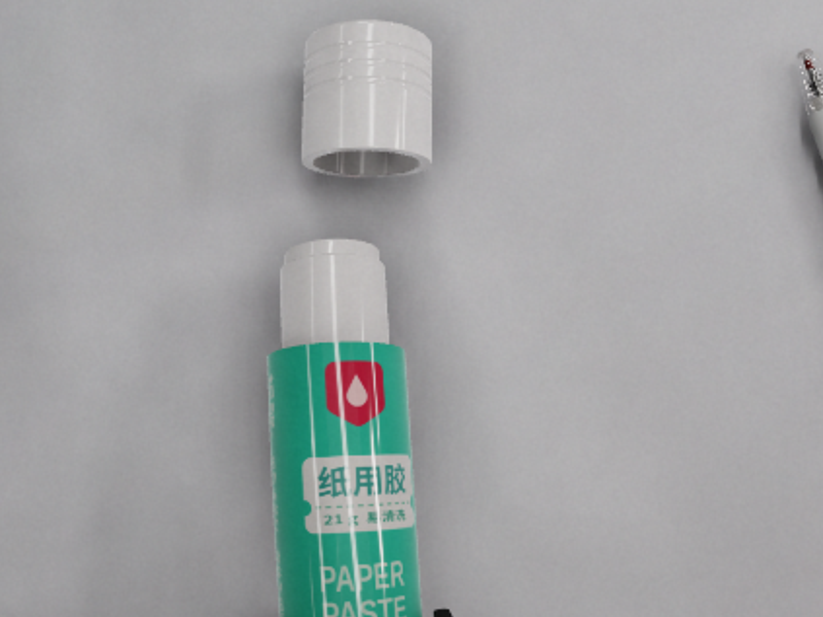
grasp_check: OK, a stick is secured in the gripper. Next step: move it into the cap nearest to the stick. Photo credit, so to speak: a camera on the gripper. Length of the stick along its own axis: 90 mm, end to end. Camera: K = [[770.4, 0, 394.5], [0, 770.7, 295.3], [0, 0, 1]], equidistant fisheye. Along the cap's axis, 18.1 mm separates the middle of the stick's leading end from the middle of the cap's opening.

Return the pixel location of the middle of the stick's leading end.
(331, 254)
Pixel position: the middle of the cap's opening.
(366, 164)
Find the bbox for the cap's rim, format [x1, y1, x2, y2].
[312, 150, 420, 175]
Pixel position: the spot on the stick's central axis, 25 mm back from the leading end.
(337, 387)
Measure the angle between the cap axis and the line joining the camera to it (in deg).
77
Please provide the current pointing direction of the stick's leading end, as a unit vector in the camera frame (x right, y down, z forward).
[-0.06, -0.96, 0.26]
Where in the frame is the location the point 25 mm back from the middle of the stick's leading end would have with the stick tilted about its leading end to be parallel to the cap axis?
(330, 388)
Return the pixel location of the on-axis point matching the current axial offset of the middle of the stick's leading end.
(365, 256)
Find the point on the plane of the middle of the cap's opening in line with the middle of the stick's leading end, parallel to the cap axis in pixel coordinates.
(333, 159)
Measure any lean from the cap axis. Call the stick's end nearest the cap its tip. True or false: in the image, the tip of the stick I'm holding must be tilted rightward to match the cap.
True
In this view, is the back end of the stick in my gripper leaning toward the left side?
No
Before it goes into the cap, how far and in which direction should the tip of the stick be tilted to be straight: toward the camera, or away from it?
11° toward the camera
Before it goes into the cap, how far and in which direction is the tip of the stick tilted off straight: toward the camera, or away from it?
11° away from the camera
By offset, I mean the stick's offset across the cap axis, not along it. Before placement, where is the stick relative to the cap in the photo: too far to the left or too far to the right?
It's too far to the left.
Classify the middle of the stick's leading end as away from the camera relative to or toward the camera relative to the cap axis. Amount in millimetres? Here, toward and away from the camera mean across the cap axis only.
3 mm toward
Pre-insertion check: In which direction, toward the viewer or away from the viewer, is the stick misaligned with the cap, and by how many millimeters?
Toward the viewer, 3 mm
